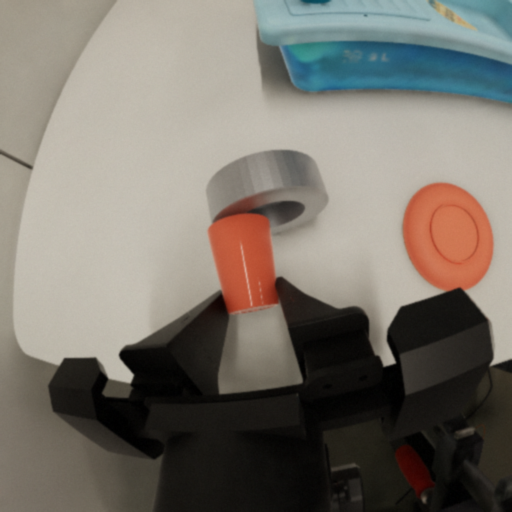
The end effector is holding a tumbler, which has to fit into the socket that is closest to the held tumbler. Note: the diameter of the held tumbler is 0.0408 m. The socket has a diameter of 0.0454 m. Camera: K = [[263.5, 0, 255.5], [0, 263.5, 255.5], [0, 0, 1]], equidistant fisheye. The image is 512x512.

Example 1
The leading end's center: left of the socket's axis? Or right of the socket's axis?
Left
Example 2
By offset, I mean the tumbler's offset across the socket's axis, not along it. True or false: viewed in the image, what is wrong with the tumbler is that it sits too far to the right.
False
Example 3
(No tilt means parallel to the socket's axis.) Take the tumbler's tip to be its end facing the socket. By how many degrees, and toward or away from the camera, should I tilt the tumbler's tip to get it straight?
3 degrees, toward the camera.
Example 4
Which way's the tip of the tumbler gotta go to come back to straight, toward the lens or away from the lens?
Toward
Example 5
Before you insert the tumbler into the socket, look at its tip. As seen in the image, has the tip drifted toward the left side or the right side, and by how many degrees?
The right side, 2 degrees
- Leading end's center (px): (238, 227)
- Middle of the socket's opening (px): (271, 216)
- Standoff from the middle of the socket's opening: 2.7 mm
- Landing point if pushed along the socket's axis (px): (237, 224)
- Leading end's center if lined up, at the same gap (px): (272, 220)
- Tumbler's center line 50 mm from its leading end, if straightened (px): (255, 304)
